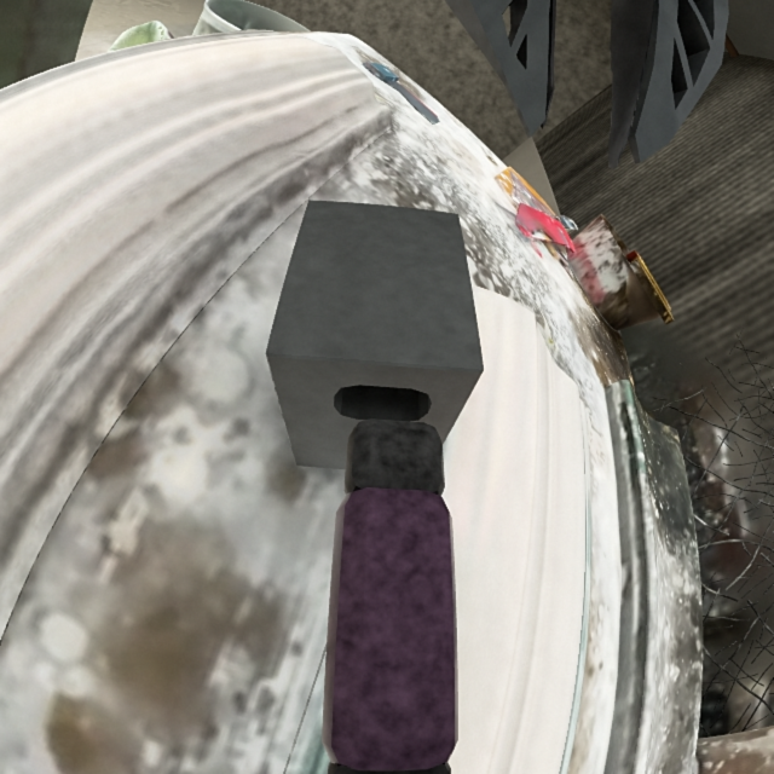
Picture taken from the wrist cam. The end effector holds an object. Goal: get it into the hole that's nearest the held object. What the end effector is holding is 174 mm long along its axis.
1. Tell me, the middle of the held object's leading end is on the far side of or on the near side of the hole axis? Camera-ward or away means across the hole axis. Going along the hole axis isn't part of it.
near side
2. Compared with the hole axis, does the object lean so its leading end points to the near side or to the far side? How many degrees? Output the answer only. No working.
7° to the far side
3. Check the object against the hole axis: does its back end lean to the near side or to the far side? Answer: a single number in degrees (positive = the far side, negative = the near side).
-7
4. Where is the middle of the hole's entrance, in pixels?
[382, 405]
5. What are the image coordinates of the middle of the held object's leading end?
[394, 429]
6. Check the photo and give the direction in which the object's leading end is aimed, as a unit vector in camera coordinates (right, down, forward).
[0.02, -0.78, 0.63]
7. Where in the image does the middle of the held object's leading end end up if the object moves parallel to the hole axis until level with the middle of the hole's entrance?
[395, 387]
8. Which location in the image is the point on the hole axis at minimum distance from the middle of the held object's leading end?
[380, 444]
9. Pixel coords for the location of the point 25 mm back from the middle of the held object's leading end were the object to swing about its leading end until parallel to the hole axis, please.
[392, 556]
